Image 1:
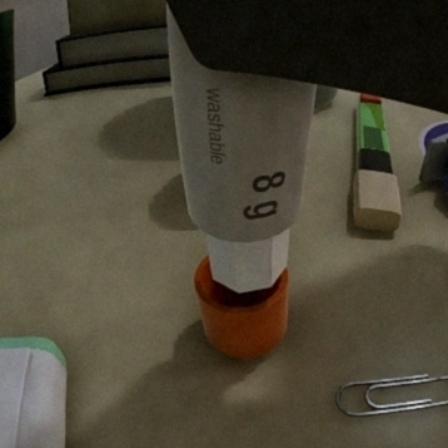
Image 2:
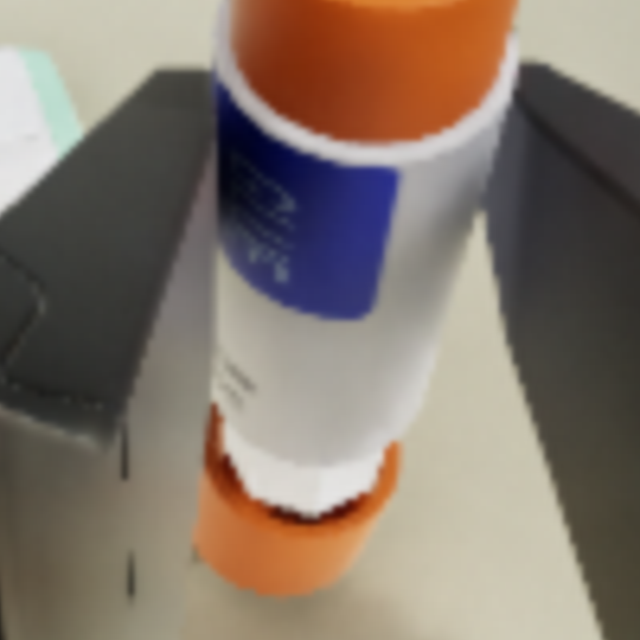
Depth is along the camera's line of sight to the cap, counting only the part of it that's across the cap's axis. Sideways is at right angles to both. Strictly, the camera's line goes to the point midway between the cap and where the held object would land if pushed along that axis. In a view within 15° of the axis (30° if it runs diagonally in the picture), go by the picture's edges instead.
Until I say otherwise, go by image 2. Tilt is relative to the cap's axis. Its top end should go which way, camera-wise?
Away from the camera.

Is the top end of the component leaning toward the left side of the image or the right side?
Left side

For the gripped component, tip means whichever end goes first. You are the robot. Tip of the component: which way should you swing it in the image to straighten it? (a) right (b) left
b

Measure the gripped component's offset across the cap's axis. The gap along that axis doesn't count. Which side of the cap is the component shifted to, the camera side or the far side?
The camera side, 2 mm.
